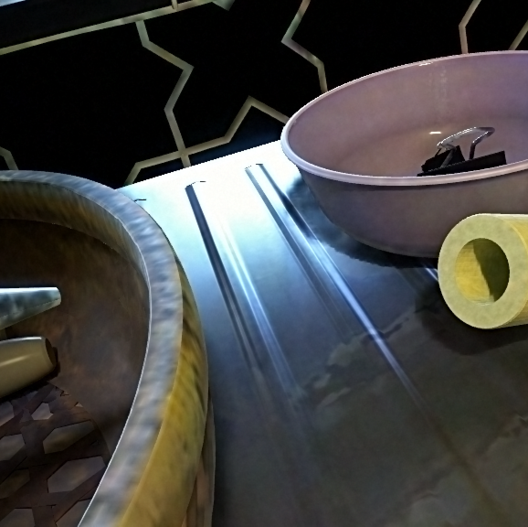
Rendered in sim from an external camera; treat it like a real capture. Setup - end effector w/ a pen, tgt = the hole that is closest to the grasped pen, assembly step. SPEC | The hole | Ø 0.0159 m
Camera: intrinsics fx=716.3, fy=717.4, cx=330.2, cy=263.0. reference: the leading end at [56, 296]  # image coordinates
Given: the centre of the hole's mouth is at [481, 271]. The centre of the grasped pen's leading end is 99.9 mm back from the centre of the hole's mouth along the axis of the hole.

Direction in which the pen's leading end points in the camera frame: [0.67, -0.18, 0.72]
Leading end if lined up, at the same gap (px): [56, 298]
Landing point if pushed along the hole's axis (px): [481, 270]
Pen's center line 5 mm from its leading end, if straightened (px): [20, 298]

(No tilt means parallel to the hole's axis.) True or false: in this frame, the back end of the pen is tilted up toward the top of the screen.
False

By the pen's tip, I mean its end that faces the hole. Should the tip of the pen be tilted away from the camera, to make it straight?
No

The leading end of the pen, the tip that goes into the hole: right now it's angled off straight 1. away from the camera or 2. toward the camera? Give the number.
1
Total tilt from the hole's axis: 10°
